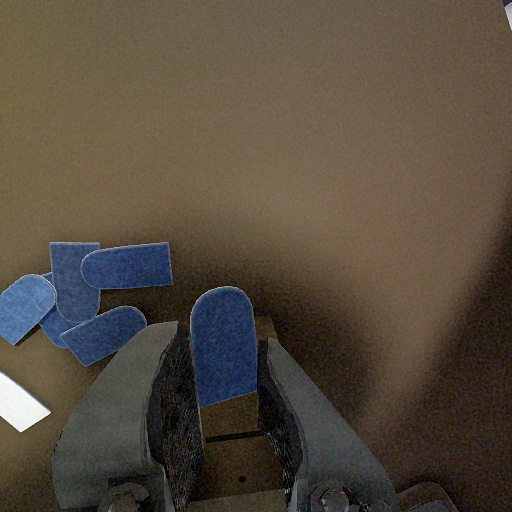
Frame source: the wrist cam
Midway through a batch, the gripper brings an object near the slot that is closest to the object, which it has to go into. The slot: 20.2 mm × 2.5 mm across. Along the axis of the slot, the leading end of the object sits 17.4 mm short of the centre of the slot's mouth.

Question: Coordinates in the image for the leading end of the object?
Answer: (228, 397)

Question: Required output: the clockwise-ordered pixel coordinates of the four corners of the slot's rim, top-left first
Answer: (204, 437), (267, 429), (268, 434), (205, 443)

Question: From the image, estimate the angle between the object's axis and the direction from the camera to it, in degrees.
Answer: 50°

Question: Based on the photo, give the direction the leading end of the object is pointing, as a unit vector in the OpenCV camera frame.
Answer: [0.04, 0.92, 0.40]

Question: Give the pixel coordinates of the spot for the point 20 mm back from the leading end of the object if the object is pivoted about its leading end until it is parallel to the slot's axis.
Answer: (223, 341)

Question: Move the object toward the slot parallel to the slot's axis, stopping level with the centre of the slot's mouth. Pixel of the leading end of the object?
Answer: (232, 442)

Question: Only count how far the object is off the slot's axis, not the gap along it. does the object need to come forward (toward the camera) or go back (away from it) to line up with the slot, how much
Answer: back, 2 mm

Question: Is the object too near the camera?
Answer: Yes

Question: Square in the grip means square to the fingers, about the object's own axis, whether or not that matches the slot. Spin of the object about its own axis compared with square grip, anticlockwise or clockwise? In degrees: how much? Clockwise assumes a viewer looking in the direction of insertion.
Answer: anticlockwise, 16°

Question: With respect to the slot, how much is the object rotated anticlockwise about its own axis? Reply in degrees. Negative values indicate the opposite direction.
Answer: 14

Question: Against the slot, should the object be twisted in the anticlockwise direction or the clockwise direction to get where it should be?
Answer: clockwise
